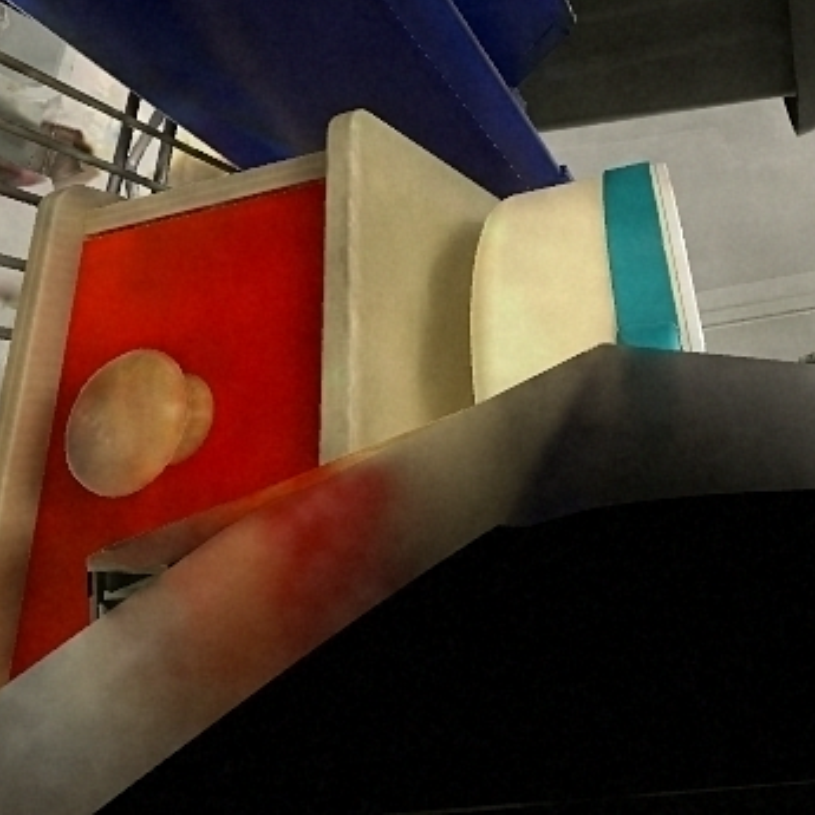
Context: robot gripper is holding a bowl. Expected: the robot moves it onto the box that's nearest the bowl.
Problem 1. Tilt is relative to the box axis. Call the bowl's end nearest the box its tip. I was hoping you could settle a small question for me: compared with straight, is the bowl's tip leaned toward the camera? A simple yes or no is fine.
Yes

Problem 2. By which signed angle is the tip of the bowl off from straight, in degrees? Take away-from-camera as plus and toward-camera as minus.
-8°

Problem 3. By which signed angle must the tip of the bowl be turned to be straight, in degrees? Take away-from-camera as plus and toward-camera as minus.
+8°

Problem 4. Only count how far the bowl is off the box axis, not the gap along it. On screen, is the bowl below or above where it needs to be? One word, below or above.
above

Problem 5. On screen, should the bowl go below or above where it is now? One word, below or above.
below
